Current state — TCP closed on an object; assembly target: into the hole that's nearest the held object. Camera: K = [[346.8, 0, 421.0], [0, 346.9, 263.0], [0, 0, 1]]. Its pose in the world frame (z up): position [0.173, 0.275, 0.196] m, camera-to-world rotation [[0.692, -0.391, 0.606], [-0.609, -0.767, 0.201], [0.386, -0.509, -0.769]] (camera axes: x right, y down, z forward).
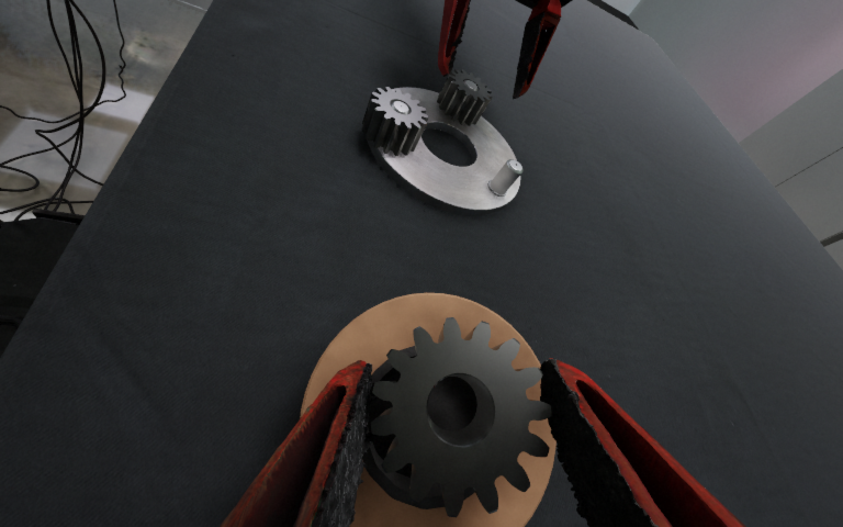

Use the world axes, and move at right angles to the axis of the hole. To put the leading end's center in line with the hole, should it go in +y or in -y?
-y
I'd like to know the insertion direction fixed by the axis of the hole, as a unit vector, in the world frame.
[0.40, 0.07, -0.92]
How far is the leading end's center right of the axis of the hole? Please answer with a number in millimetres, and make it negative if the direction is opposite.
3.6
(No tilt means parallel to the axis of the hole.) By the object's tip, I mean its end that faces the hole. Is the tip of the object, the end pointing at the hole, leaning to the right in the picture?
Yes
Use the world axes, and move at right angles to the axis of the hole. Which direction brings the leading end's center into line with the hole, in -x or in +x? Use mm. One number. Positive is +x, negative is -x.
-6.4
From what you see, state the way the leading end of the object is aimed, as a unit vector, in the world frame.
[0.44, -0.06, -0.89]
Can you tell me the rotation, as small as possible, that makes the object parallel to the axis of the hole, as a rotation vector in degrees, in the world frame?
[6, 3, 3]
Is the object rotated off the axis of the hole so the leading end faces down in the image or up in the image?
Down
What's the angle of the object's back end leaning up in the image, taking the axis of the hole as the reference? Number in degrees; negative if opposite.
4
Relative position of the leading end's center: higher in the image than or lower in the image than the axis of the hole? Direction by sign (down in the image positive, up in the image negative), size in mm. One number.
-6.8
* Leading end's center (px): [451, 402]
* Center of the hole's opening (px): [433, 421]
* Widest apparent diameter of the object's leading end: 153 px
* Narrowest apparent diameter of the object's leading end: 141 px
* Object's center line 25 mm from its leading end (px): [460, 409]
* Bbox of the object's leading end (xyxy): [380, 331, 523, 484]
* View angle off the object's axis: 6°
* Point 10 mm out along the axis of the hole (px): [438, 426]
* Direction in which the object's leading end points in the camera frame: [0.00, 0.32, 0.95]
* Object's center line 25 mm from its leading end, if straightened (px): [473, 416]
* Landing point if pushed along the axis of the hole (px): [444, 398]
